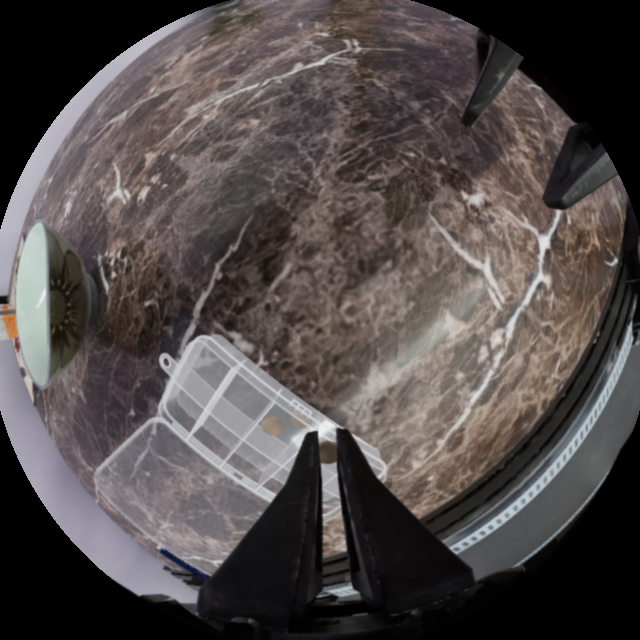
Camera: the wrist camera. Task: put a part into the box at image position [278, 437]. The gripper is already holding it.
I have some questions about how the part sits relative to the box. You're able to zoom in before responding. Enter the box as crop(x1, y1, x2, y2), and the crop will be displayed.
crop(170, 260, 470, 560)
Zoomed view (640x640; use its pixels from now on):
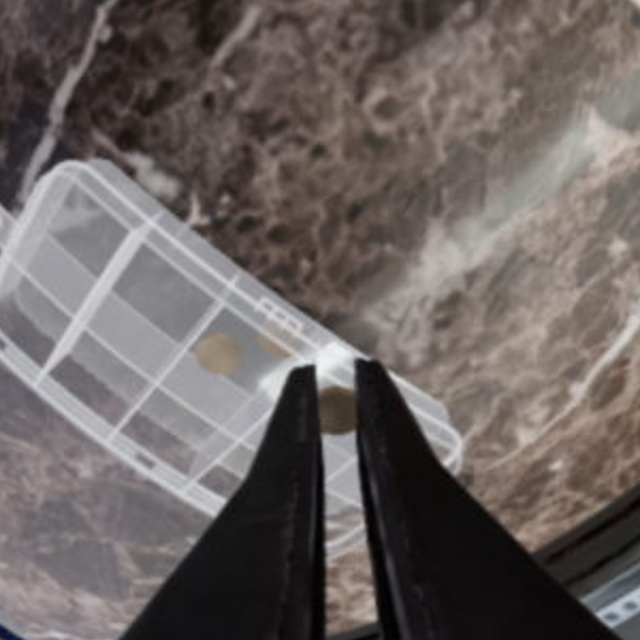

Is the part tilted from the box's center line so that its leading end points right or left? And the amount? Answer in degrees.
3° left

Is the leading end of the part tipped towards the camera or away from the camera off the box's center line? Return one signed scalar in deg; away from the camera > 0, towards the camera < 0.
3
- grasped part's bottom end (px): (336, 403)
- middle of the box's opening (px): (231, 378)
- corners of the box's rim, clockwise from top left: (223, 305), (313, 367), (239, 439), (157, 384)
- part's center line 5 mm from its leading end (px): (337, 416)
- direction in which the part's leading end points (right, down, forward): [-0.01, -0.05, 1.00]
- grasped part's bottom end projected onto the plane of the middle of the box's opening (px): (336, 395)
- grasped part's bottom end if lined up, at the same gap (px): (228, 386)
